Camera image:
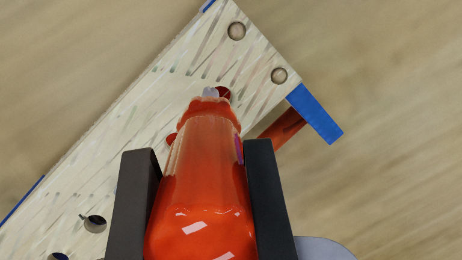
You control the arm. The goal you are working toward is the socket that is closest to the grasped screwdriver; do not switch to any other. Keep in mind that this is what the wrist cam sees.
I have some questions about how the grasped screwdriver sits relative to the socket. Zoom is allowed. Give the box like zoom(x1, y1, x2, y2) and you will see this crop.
zoom(160, 40, 260, 140)
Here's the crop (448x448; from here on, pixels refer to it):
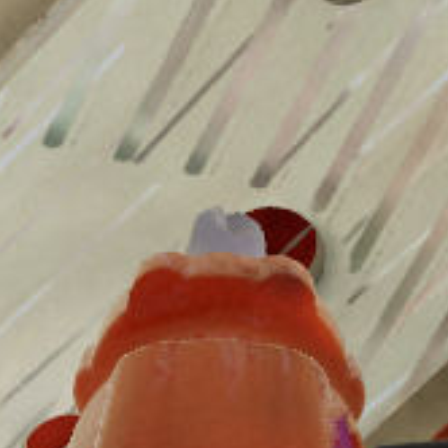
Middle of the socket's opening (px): (270, 259)
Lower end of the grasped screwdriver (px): (223, 224)
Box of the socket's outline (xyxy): [216, 207, 323, 310]
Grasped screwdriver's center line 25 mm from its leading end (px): (223, 279)
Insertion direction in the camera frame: [-0.11, -0.35, 0.93]
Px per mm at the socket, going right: 7.3
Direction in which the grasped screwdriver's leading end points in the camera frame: [-0.06, -0.36, 0.93]
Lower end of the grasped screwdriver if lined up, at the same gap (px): (278, 283)
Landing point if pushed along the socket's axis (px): (218, 203)
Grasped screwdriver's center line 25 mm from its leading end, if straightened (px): (236, 276)

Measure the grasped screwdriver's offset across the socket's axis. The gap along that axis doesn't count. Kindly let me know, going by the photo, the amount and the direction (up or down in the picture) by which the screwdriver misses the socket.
Up, 8.0 mm

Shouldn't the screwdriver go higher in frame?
No

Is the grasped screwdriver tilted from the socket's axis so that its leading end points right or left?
Right

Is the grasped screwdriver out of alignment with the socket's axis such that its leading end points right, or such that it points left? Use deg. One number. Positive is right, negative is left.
3

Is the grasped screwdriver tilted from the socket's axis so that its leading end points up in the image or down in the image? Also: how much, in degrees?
Up, 1°
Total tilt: 3°
